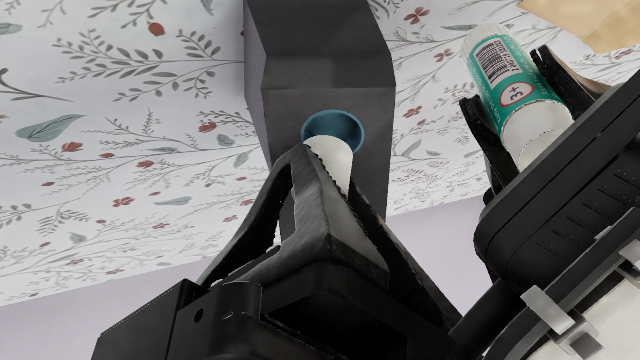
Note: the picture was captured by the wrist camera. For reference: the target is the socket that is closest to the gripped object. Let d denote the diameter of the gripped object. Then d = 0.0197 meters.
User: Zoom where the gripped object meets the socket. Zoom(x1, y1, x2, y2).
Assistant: zoom(260, 60, 380, 180)
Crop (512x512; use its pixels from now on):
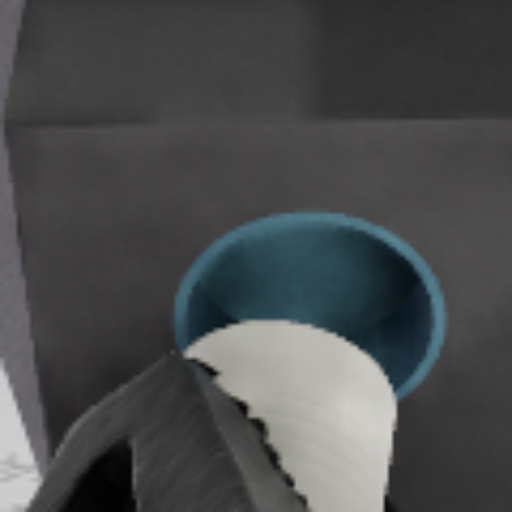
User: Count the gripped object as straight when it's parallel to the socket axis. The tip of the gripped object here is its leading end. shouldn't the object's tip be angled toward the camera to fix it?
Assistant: no
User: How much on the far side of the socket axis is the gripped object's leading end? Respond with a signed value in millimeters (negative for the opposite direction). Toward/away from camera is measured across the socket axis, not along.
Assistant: -5
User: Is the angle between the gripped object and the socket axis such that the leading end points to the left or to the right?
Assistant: right
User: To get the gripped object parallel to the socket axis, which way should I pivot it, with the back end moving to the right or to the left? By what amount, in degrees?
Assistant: right, 6.9°
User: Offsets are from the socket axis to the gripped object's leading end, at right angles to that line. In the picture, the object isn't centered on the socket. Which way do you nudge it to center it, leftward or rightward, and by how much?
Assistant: Rightward, 2 mm
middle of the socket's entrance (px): (309, 324)
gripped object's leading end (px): (283, 399)
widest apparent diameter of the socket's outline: 249 px
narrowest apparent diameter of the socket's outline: 195 px
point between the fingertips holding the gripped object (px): (239, 479)
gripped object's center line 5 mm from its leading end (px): (275, 442)
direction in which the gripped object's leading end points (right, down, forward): [0.14, -0.76, 0.63]
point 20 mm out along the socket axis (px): (309, 465)
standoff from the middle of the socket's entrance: 17 mm
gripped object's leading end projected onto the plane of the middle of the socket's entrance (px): (284, 284)
